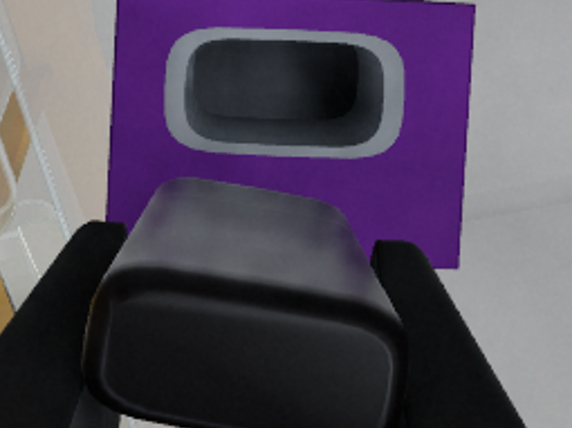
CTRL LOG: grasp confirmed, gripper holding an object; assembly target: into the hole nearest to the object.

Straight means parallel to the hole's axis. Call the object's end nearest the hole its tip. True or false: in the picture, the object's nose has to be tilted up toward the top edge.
True
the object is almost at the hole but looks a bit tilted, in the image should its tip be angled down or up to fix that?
its tip should be angled up.
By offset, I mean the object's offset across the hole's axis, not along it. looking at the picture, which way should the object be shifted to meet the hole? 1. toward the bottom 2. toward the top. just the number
2
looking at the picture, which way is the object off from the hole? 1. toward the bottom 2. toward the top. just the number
1
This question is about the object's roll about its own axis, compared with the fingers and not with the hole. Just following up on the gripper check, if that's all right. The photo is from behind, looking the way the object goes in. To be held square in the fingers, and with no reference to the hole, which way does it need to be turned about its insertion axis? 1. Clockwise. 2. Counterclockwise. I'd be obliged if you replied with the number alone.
2
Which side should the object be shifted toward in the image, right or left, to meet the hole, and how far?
Right, 4 mm
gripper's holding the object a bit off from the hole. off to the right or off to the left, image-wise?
to the left
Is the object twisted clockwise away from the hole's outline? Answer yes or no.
Yes
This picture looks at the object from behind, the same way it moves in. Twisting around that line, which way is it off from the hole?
Clockwise.
